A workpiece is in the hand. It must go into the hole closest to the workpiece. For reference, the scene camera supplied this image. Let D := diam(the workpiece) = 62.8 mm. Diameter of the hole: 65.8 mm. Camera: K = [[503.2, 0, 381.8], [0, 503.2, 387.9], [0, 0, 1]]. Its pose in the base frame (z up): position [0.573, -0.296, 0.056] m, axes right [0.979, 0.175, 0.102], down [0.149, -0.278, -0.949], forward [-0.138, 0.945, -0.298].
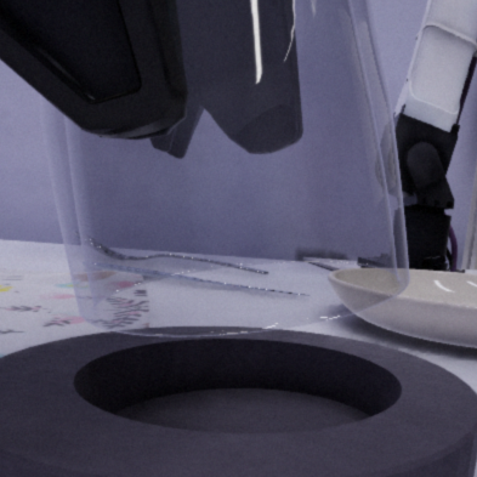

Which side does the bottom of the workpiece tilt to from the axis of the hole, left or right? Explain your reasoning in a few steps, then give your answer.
Bottom at [255, 289]
30 mm back along its center line: [230, 123]
If it were straight, that would be at [259, 126]
The difference has a component of 29.5 px left
At about 5.76 px/mm, that's 29.5 / 5.76 = 5.1 mm
Its top leans asin(5.1 / 30) = 10° that way, so its bottom points right
Final answer: Right

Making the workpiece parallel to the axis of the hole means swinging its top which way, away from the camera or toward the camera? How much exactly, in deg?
Away, 4 degrees

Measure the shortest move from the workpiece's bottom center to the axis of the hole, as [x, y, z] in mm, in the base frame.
[-1.1, 1.4, 0.0]

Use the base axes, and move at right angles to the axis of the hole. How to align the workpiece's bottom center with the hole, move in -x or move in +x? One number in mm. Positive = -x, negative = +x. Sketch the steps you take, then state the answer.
Move right ≈ -0.4 mm, along [0.92, 0.40, 0.00]
Move away from the camera ≈ 1.8 mm, along [-0.40, 0.92, 0.00]
x: -0.4 × 0.92 + 1.8 × -0.4 = -1.1 mm
Final answer: 1.1

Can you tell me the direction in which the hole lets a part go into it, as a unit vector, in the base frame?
[0.00, 0.00, -1.00]

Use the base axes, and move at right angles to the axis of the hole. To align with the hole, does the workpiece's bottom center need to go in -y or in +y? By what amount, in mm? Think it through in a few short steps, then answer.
Move right ≈ -0.4 mm, along [0.92, 0.40, 0.00]
Move away from the camera ≈ 1.8 mm, along [-0.40, 0.92, 0.00]
y: -0.4 × 0.4 + 1.8 × 0.92 = 1.5 mm
Final answer: +y, 1.5 mm

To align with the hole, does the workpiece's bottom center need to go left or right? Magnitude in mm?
Left, 0.4 mm
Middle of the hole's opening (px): [250, 373]
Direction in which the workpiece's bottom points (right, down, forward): [0.05, 0.91, 0.40]

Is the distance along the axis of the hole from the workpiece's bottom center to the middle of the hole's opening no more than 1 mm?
No
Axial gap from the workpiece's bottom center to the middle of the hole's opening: 18.2 mm
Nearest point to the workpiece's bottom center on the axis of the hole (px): [253, 288]
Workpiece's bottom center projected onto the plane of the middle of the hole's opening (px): [253, 375]
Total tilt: 11 degrees
